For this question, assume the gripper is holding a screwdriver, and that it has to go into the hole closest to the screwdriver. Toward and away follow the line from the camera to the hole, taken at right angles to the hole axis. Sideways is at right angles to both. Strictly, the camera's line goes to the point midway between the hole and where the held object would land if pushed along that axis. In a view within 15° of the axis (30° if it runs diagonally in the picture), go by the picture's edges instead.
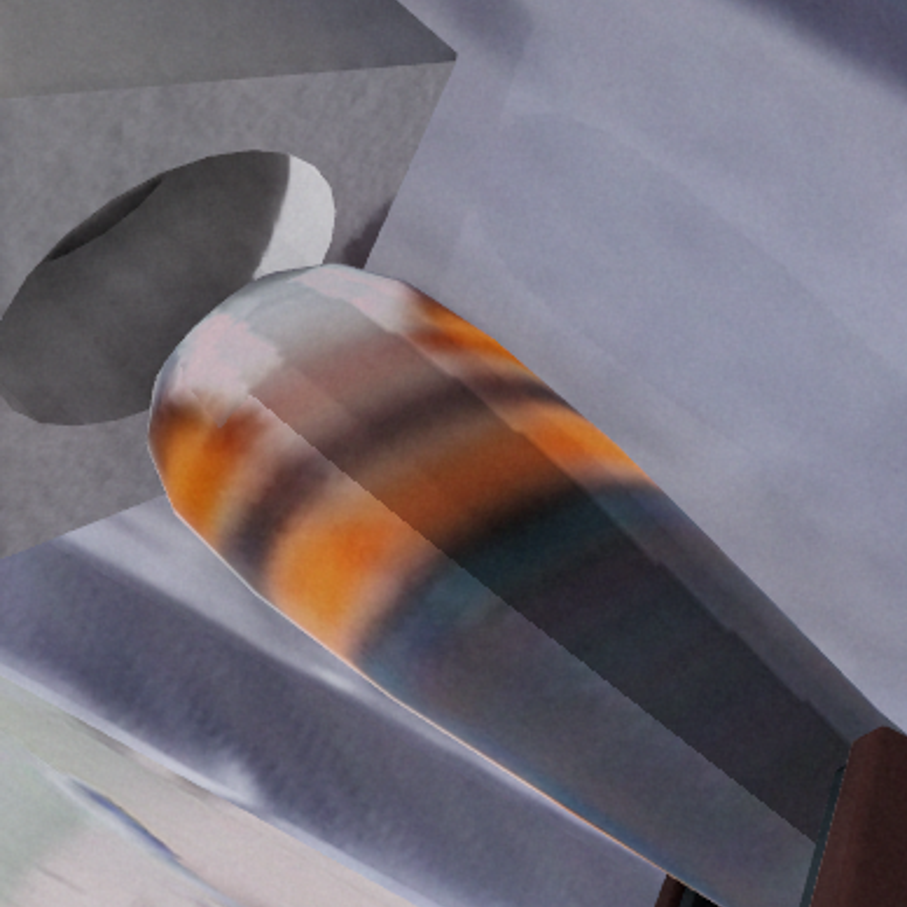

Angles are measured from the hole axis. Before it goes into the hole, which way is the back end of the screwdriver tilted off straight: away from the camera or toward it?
The back end is tilted 15° away from the camera.
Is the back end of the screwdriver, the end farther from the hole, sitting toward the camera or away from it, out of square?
Away from it
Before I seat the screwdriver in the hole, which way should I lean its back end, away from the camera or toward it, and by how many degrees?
Toward the camera, by 15 degrees.
